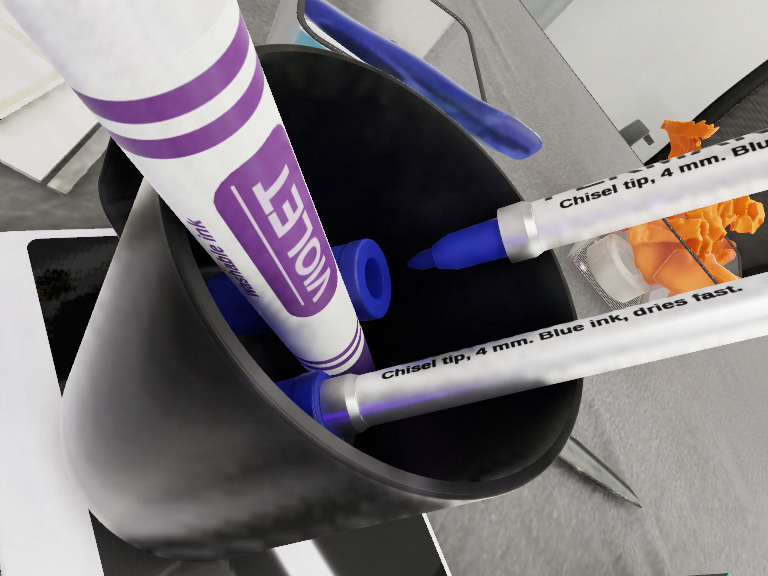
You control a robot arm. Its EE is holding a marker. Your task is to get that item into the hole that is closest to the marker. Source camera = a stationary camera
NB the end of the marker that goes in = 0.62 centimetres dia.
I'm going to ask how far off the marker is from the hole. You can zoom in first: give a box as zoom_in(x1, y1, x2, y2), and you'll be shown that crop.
zoom_in(330, 140, 560, 370)
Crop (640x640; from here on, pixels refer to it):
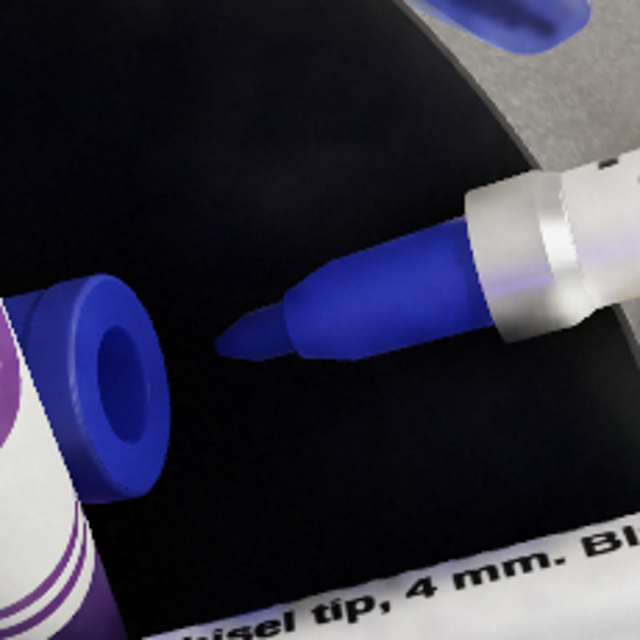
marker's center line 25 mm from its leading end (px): [515, 261]
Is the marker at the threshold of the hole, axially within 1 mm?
no
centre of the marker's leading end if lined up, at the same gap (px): [212, 370]
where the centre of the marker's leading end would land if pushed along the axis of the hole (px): [131, 362]
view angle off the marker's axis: 71 degrees
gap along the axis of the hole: 8.1 mm
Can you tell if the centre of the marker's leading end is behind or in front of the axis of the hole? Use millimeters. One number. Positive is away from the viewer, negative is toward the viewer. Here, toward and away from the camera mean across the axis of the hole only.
+2.2
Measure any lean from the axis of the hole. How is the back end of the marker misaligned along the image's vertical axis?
Tilted up
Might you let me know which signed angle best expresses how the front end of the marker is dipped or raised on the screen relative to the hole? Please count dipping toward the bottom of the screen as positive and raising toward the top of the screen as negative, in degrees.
+6°
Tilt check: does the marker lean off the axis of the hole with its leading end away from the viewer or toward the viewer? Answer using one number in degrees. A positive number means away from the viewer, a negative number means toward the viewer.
-1
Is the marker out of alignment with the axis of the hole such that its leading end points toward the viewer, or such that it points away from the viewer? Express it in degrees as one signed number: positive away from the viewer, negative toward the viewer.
-1
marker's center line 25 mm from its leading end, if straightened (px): [521, 293]
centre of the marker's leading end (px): [218, 347]
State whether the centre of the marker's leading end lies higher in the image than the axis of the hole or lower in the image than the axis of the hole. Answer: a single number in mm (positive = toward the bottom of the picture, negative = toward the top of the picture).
-1.8
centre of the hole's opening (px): [124, 385]
